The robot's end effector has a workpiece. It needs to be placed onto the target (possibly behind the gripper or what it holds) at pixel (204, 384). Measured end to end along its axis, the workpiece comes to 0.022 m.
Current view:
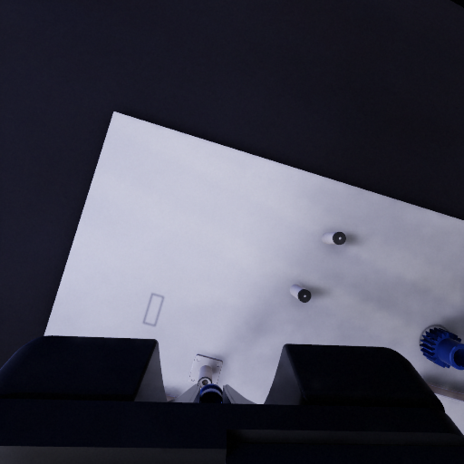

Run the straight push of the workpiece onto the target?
No. Swing the workpiece's rear end 16° away from the camera, pivoting on its leading end. Move the workpiece 3.6 mm left. Then push it straight on.
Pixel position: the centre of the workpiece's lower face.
(210,398)
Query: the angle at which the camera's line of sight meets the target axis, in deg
27°
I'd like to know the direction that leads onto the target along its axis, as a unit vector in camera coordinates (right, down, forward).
[-0.06, 0.02, 1.00]
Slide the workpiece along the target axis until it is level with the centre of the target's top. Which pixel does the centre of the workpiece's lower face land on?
(211,385)
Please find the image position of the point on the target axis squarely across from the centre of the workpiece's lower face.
(204,397)
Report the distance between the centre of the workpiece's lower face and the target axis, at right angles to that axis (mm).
3.6 mm
